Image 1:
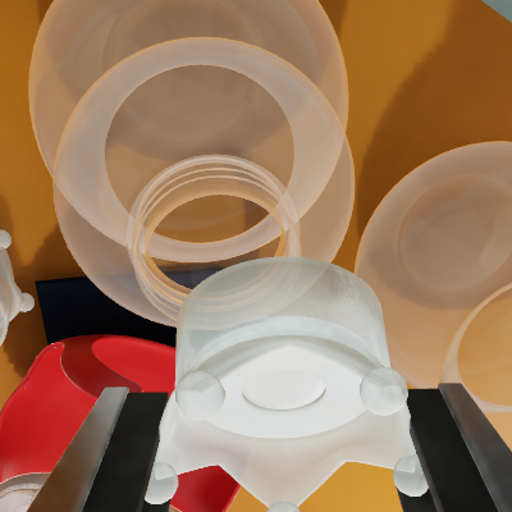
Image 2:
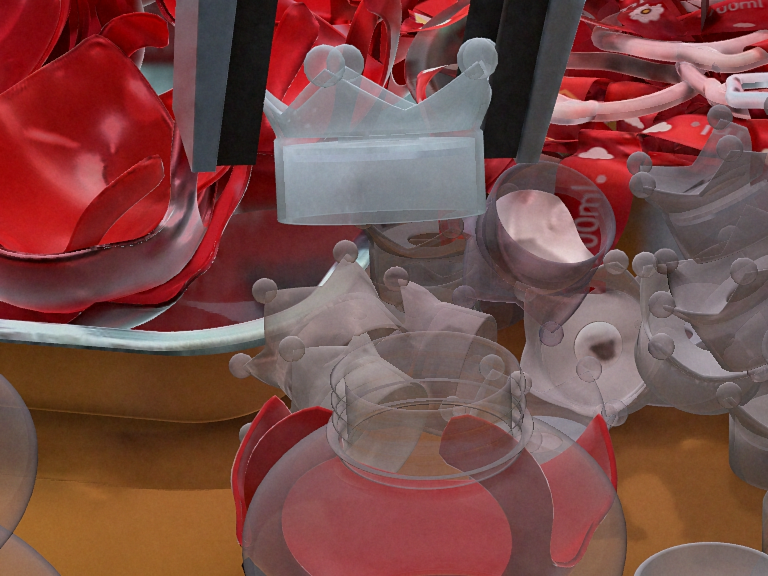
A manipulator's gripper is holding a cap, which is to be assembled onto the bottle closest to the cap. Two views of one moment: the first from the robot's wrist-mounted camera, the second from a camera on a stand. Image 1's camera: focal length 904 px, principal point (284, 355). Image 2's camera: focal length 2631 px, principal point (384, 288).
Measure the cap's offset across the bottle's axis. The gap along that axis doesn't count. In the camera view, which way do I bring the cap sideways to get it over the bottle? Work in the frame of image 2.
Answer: To the right

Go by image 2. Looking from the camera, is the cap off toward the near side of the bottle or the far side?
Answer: Near side

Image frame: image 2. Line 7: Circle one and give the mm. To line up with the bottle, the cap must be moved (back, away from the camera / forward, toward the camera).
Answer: Back, away from the camera, 7.2 mm

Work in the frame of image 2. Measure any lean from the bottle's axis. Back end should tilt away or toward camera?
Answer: toward

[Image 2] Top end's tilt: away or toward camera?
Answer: away

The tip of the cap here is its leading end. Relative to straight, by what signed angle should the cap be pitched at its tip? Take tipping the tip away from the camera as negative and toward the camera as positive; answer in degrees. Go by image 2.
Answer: -20°
